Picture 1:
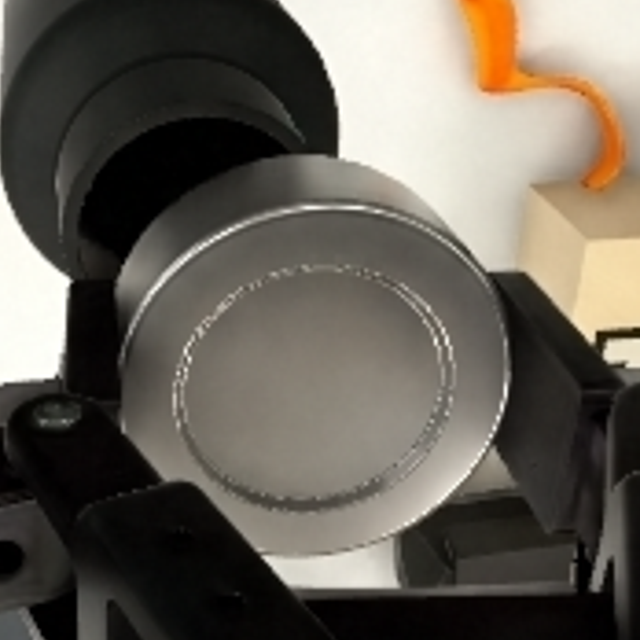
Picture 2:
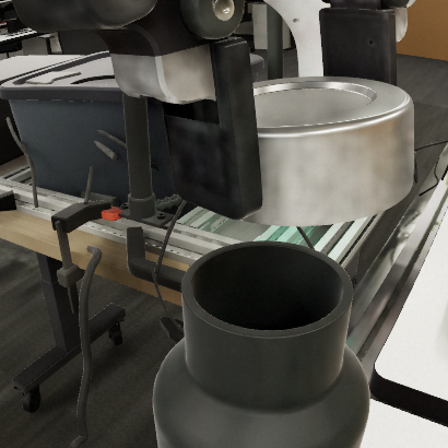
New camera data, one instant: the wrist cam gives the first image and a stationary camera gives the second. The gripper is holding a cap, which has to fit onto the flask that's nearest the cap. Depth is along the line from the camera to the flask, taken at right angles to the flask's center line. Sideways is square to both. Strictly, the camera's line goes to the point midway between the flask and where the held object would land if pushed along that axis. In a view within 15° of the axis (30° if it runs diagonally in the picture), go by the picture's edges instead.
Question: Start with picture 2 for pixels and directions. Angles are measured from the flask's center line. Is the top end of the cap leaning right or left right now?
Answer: Left
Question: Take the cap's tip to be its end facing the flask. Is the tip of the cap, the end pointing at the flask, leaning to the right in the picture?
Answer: Yes
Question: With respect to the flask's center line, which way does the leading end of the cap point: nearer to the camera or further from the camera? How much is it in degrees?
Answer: 1° nearer
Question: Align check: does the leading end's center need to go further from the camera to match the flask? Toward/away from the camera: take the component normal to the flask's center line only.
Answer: No
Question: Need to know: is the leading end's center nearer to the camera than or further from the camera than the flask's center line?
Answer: Further
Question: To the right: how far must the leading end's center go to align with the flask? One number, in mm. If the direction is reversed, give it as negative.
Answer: -9.3
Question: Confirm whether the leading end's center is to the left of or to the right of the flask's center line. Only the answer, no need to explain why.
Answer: Right
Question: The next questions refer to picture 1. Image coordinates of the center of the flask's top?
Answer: (197, 235)
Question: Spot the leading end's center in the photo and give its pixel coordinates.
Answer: (288, 329)
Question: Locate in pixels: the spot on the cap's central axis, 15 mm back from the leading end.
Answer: (305, 373)
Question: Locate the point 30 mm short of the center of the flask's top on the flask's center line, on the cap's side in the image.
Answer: (224, 315)
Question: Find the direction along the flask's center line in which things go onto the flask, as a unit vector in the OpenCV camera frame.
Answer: [-0.08, -0.50, 0.86]
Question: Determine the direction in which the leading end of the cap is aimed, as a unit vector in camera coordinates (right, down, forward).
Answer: [-0.02, -0.43, 0.90]
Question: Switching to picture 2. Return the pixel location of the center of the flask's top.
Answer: (267, 282)
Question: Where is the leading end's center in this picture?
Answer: (305, 178)
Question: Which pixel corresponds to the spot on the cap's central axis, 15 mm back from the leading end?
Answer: (300, 123)
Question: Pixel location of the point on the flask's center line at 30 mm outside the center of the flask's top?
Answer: (269, 181)
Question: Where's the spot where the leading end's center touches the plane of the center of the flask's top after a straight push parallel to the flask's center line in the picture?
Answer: (300, 272)
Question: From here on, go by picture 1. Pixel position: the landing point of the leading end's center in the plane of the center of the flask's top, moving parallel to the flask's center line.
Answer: (254, 251)
